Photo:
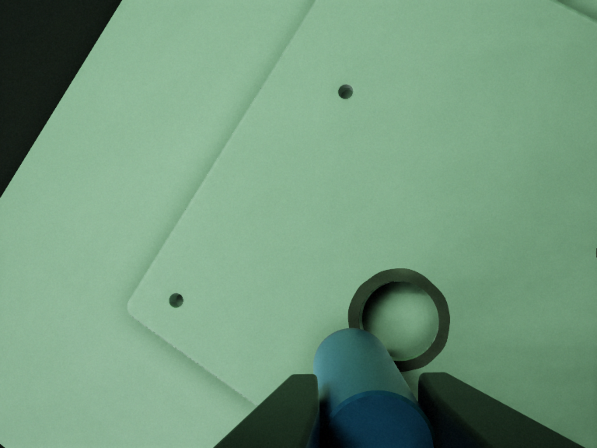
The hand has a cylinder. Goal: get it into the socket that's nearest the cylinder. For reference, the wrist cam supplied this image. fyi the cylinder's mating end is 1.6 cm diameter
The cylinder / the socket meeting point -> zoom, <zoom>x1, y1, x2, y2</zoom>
<zoom>230, 188, 490, 448</zoom>
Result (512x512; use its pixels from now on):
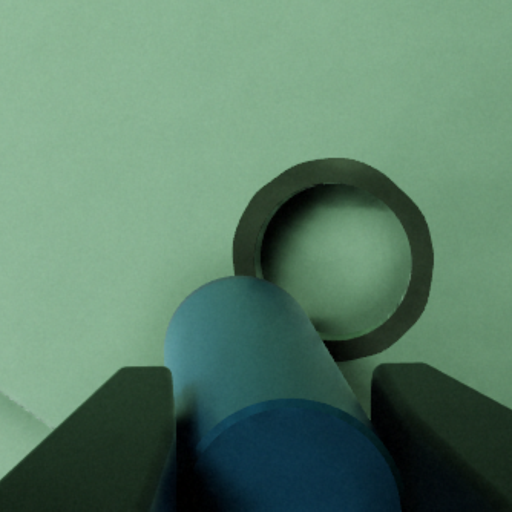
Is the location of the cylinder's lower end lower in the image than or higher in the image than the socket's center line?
Lower
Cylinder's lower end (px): (239, 350)
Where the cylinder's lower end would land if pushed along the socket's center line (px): (245, 344)
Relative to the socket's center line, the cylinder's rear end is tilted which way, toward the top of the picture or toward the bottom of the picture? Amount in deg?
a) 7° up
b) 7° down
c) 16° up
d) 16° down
b
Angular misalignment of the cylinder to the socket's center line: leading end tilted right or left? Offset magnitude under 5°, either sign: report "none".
Left
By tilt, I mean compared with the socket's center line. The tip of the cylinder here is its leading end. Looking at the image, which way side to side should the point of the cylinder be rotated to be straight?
Right
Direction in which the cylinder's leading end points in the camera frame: [0.01, -0.01, 1.00]
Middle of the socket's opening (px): (331, 261)
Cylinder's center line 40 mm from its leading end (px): (277, 469)
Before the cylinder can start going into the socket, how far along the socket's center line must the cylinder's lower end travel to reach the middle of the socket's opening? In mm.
Can't tell exactly when looking along the axis: probably 0 to 15 mm. A side view would settle it.
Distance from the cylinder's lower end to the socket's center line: 13.2 mm
